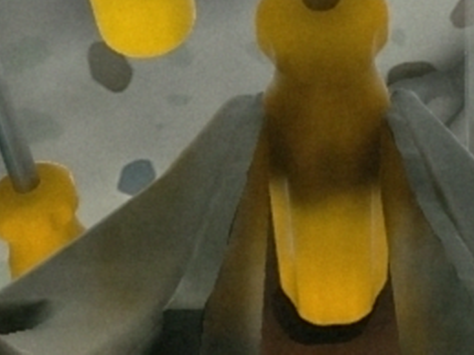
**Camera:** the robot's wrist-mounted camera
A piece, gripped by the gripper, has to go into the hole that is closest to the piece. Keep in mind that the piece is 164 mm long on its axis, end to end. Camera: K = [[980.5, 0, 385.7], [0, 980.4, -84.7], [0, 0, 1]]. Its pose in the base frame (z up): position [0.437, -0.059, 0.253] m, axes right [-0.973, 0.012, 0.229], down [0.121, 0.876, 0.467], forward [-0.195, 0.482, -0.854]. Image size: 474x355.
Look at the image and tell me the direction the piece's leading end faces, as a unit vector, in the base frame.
[-0.02, 0.98, -0.19]
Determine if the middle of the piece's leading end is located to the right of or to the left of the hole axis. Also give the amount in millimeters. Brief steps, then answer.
Leading end at (334, 281), hole at (324, 299)
Gap along the axis ≈ 4.1 mm
Pushed straight in, it lands at (335, 298)
Its miss has a component of 10.4 px to the right
Scale that way ≈ 5.81 px/mm
Offset = 10.4 / 5.81 = 1.8 mm
Answer: Right, 1.8 mm
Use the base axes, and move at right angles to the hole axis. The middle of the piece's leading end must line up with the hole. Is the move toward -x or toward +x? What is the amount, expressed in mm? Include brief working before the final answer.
Move to the right ≈ -1.8 mm, along [-0.99, 0.00, 0.13]
Move away from the viewer ≈ -0.2 mm, along [-0.13, 0.00, -0.99]
x: -1.8 × -0.99 + -0.2 × -0.13 = 1.8 mm
Answer: +x, 1.8 mm
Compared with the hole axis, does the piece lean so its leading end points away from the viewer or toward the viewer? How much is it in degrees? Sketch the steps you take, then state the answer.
If it were straight, the piece would be seen about 41° from end-on
It's seen about 30° from end-on
Its rear end leans 41 - 30 = 11° toward the viewer, so its leading end points away from the viewer
Answer: Away, 11°
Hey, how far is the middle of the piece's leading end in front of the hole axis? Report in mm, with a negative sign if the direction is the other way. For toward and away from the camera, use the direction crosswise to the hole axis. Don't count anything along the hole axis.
-0.2
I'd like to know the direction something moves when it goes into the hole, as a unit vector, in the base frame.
[0.00, 1.00, 0.00]
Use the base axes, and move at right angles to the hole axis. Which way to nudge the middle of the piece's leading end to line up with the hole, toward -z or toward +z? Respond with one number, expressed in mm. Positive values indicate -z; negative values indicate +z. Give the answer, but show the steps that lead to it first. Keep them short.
Move to the right ≈ -1.8 mm, along [-0.99, 0.00, 0.13]
Move away from the viewer ≈ -0.2 mm, along [-0.13, 0.00, -0.99]
z: -1.8 × 0.13 + -0.2 × -0.99 = 0.0 mm
Answer: 0.0
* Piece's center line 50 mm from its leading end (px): (325, 90)
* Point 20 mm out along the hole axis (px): (319, 215)
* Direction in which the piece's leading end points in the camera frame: [-0.01, 0.77, 0.64]
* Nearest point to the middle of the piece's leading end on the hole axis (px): (323, 283)
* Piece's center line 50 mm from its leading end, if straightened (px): (321, 43)
